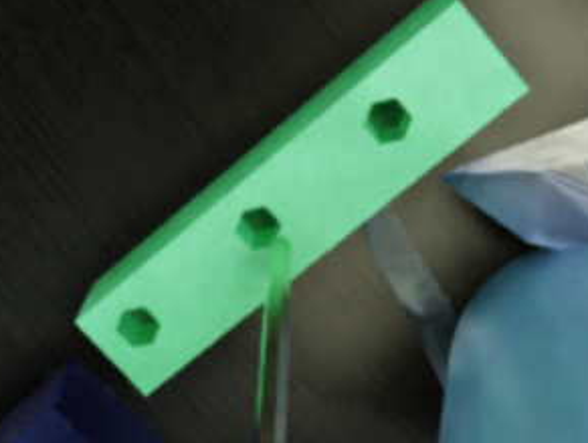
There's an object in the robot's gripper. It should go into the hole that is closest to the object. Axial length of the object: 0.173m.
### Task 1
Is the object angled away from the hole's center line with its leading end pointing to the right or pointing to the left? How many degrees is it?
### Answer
right, 1 deg
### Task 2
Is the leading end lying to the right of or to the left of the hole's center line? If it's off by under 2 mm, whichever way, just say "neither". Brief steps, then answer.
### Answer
Leading end at (280, 244), hole at (258, 228)
Gap along the axis ≈ 3.1 mm
Pushed straight in, it lands at (280, 239)
Its miss has a component of 23.8 px to the right
Scale that way ≈ 5.06 px/mm
Offset = 23.8 / 5.06 = 4.7 mm
Final answer: right
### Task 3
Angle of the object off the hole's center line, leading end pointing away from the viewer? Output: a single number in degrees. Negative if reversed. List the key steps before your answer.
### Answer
If it were straight, the object would be seen about 17° from end-on
It's seen about 22° from end-on
Its rear end leans 22 - 17 = 5° away from the viewer, so its leading end points toward the viewer
Final answer: -5
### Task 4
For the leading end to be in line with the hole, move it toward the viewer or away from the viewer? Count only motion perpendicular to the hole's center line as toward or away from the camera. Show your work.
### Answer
Leading end at (280, 244), hole at (258, 228)
Gap along the axis ≈ 3.1 mm
Pushed straight in, it lands at (280, 239)
Its miss has a component of 8.9 px away from the viewer
Scale that way ≈ 4.86 px/mm
Offset = 8.9 / 4.86 = 1.8 mm
Final answer: toward
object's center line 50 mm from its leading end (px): (263, 361)
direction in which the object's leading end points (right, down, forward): [0.09, -0.42, 0.90]
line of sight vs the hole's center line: 17 deg
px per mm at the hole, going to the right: 5.1
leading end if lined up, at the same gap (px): (257, 232)
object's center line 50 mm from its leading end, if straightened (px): (272, 338)
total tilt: 5 deg
